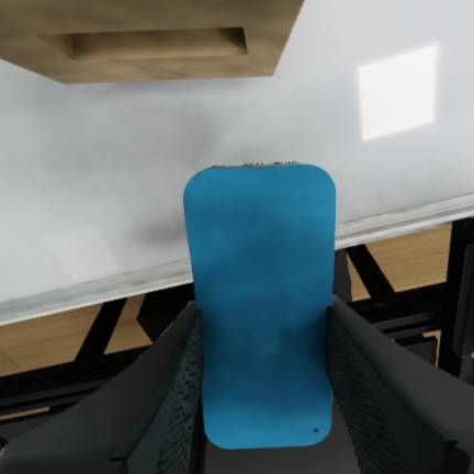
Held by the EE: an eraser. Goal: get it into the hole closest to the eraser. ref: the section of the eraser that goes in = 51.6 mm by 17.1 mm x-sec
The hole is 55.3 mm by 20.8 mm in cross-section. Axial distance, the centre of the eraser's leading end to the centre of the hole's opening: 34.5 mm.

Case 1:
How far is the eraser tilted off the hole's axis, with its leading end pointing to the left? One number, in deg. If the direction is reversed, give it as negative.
0
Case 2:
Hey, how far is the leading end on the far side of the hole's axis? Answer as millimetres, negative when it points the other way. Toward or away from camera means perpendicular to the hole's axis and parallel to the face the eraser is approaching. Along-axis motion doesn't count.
4.7
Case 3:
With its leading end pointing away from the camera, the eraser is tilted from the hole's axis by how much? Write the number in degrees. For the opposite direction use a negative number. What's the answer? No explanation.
-1
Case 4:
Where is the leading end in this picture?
(257, 163)
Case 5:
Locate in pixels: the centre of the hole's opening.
(152, 46)
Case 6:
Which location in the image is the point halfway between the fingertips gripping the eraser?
(262, 316)
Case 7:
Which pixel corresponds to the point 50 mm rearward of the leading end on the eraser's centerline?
(262, 298)
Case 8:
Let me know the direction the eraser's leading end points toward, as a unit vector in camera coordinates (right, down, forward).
[-0.04, -0.98, -0.21]
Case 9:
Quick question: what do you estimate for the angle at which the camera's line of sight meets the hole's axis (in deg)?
71°
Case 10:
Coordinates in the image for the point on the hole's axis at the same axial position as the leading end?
(164, 167)
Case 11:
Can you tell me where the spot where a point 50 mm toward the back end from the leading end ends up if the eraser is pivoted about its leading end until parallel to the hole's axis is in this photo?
(261, 299)
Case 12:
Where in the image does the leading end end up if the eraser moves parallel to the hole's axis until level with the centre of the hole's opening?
(253, 51)
